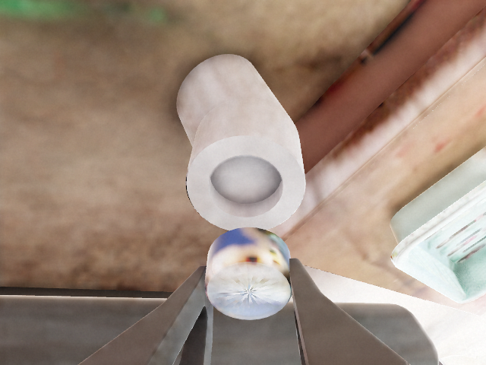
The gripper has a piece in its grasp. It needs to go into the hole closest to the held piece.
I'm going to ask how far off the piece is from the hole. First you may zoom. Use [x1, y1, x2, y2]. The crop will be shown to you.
[150, 150, 340, 340]
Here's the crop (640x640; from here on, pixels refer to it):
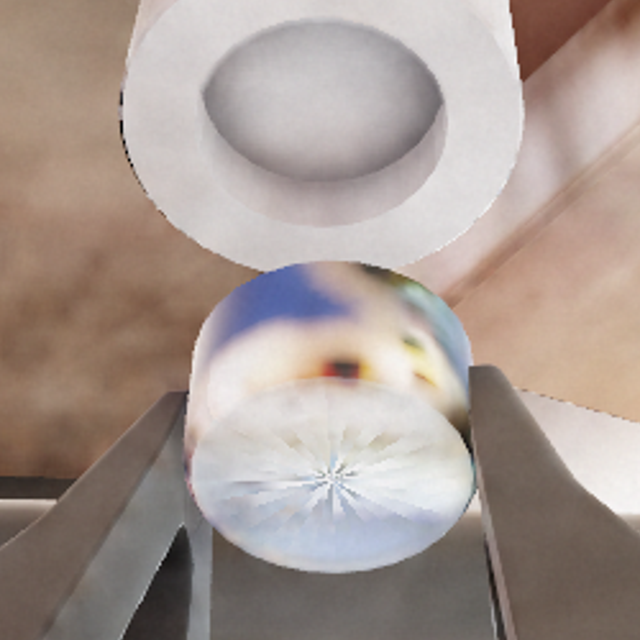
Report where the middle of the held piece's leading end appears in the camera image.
(332, 367)
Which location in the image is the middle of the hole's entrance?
(320, 127)
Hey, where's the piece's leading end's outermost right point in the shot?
(473, 371)
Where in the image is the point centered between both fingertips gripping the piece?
(336, 422)
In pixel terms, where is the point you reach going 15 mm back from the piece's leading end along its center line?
(330, 472)
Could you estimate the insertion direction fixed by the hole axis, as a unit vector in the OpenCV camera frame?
[0.03, -0.56, 0.83]
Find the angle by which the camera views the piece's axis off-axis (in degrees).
44°
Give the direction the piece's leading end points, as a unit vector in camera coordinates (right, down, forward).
[0.02, -0.56, 0.83]
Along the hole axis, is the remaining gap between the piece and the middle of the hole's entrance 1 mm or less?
No
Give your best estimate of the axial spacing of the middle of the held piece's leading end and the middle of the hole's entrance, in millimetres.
33.3 mm
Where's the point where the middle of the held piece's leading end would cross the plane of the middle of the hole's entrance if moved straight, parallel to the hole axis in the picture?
(337, 181)
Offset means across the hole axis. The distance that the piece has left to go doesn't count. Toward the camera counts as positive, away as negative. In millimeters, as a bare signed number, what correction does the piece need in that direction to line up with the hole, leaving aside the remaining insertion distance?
8.2
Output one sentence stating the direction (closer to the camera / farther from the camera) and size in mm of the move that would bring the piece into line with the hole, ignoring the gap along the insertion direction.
Move it 8.2 mm closer to the camera.
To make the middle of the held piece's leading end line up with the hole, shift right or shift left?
Left
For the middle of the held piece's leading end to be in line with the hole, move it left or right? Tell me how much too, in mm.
Left, 2.3 mm
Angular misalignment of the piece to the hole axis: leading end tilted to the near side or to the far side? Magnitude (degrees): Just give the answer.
0°
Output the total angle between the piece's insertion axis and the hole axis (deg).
0°
